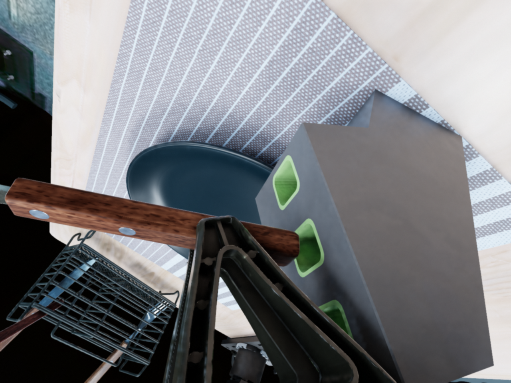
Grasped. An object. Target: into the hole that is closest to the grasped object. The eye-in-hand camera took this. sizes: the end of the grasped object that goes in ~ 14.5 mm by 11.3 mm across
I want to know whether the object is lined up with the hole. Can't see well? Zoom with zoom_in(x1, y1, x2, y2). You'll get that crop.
zoom_in(270, 210, 370, 310)
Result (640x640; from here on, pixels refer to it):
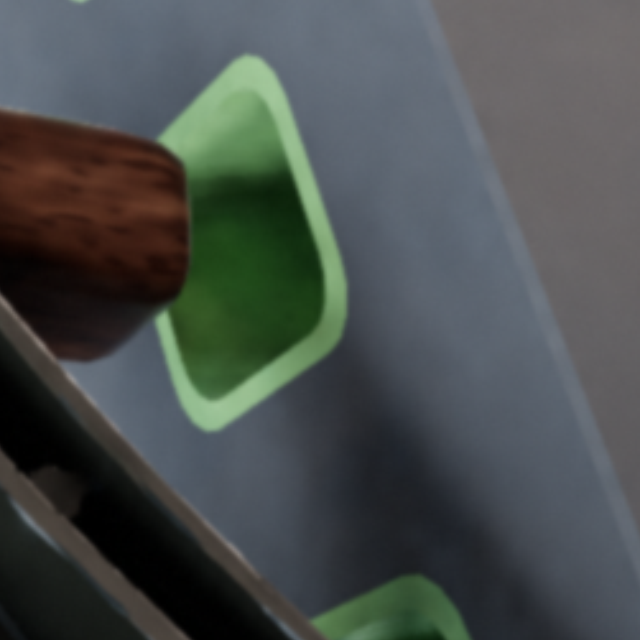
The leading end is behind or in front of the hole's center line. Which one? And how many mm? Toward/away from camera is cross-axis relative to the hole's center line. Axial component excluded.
In front, 6.8 mm
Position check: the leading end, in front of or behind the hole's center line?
In front
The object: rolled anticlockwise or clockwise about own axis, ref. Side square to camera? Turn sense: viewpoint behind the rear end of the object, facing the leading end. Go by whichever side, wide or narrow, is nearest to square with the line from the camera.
Anticlockwise
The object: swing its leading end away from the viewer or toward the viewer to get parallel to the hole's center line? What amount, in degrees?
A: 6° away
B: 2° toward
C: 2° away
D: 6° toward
A
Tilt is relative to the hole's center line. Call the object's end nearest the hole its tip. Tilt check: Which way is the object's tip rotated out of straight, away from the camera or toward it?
The tip is rotated 6° toward the camera.
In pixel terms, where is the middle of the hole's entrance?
(226, 246)
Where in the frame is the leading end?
(151, 259)
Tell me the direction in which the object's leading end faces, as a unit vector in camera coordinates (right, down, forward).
[0.95, 0.22, 0.23]
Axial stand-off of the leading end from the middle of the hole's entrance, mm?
9.6 mm
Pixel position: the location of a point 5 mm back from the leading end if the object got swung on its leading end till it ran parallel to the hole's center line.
(80, 266)
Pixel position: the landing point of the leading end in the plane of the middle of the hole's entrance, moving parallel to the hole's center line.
(281, 246)
